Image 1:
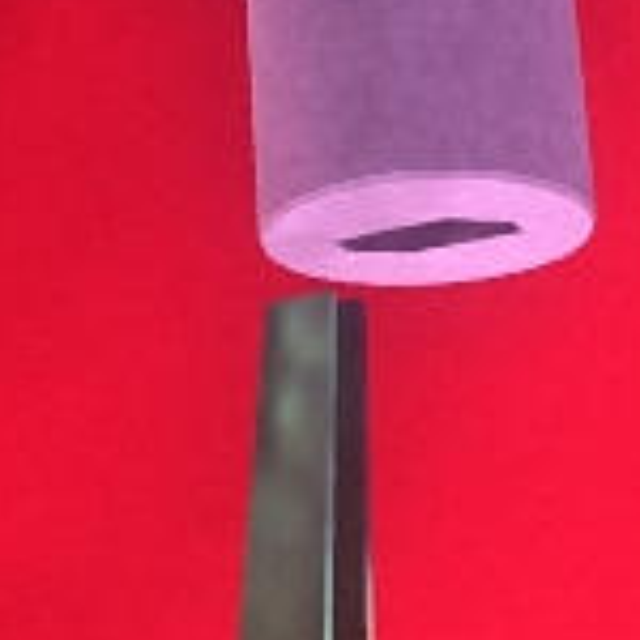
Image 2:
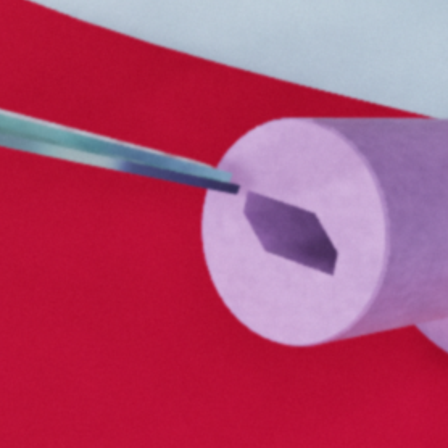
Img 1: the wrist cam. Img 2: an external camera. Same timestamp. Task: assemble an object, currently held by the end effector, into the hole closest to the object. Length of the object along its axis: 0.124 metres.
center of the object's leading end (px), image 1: (315, 298)
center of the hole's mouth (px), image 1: (428, 236)
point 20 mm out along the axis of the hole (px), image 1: (446, 512)
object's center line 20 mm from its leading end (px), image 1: (306, 571)
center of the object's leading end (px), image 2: (217, 177)
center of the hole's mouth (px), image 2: (289, 232)
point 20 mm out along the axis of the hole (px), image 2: (160, 245)
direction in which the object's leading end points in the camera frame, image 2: [0.54, 0.15, 0.83]
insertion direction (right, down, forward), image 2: [0.58, -0.02, 0.81]
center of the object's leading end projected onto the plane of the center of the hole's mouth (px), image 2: (244, 176)
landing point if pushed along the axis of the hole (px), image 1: (312, 240)
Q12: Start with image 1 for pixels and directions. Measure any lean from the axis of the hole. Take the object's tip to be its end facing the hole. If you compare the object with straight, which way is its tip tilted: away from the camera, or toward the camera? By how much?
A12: Away from the camera, 8.8 degrees
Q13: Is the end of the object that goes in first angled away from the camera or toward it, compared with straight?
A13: away
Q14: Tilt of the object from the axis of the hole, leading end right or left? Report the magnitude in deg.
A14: right, 4.4 degrees
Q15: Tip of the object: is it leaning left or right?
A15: Right.
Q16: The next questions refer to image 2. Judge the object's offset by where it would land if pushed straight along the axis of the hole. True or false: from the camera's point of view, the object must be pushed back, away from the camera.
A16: False
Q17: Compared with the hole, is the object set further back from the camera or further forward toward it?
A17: Further back
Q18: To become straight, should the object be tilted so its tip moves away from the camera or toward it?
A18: It should be tilted so its tip moves toward the camera.
